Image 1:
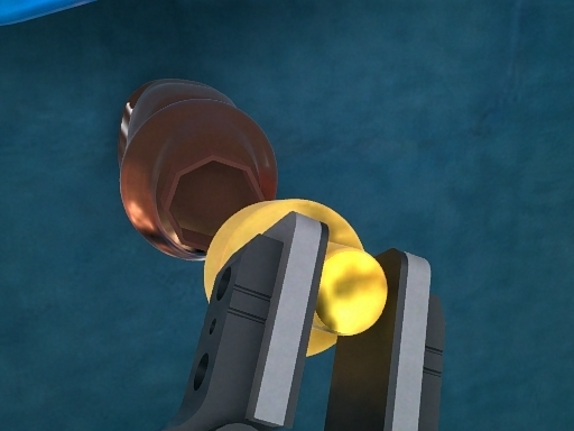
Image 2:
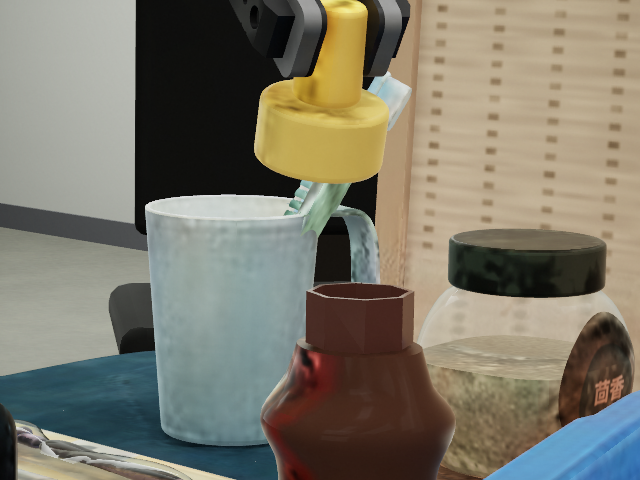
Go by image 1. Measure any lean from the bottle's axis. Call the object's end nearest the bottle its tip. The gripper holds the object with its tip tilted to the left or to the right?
The tip is tilted to the left.

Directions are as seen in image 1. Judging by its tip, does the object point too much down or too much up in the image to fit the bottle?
down

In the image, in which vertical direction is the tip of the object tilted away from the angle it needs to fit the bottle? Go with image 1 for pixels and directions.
Down

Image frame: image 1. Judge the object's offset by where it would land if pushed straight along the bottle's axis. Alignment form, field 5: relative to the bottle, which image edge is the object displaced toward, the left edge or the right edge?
Right edge

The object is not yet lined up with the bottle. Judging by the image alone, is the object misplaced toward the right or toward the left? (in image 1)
Toward the right

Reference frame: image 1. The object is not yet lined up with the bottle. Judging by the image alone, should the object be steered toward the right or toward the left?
Toward the left

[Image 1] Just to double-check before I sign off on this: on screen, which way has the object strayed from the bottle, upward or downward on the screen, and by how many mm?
Downward, 8.7 mm
